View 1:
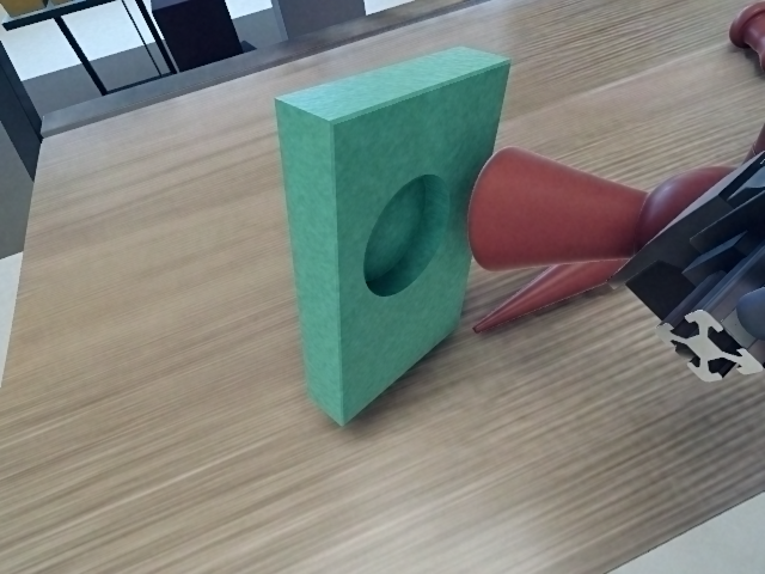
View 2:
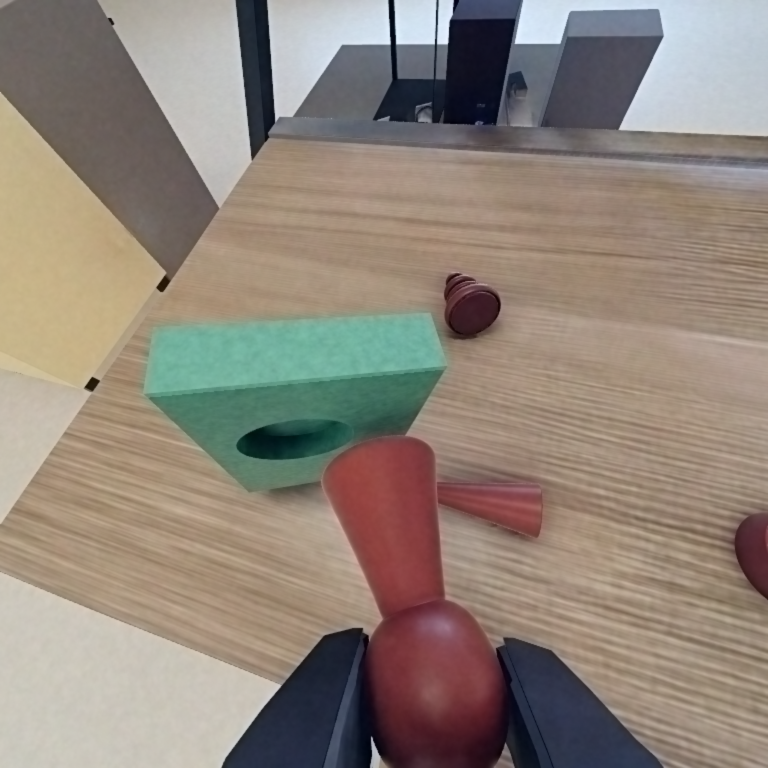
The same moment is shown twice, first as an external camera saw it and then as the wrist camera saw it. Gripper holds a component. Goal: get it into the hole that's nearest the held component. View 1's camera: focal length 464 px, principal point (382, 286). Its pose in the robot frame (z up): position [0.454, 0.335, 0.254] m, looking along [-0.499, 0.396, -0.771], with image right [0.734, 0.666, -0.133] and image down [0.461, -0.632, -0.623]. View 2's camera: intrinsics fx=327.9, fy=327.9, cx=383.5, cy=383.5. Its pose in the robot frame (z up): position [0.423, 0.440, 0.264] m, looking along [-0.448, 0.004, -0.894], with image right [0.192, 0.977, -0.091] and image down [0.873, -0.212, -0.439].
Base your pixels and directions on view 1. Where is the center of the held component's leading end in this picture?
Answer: (499, 210)
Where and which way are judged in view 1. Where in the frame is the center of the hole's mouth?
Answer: (409, 238)
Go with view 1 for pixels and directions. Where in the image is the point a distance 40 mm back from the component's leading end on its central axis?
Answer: (637, 229)
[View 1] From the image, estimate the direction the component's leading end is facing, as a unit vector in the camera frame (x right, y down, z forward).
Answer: [-0.73, -0.23, 0.65]
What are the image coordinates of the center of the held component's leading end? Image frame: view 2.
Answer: (378, 466)
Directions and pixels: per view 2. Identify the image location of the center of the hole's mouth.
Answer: (298, 441)
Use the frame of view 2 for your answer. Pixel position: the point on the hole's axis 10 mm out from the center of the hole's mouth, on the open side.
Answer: (300, 469)
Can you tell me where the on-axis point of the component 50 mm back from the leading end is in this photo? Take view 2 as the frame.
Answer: (426, 650)
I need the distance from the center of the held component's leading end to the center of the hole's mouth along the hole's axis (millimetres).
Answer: 14.3 mm
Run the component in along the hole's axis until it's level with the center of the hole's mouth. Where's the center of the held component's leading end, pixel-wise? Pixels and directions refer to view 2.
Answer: (371, 427)
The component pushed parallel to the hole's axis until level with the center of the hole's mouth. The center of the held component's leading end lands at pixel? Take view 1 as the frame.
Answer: (461, 193)
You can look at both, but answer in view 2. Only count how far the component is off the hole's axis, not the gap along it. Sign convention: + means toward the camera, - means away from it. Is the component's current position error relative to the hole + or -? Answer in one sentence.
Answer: The error is +.
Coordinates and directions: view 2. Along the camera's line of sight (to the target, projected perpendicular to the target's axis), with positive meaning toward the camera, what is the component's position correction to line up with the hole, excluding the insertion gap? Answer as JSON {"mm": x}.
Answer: {"mm": -3.6}
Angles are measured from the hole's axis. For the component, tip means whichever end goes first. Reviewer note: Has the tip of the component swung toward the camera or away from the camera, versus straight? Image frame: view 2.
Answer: The tip has swung 16° away from the camera.
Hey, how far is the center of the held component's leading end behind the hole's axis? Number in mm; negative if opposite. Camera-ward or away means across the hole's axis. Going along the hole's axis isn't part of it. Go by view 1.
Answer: 17.7
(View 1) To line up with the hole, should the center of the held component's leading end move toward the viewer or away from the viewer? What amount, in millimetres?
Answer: toward, 17.7 mm
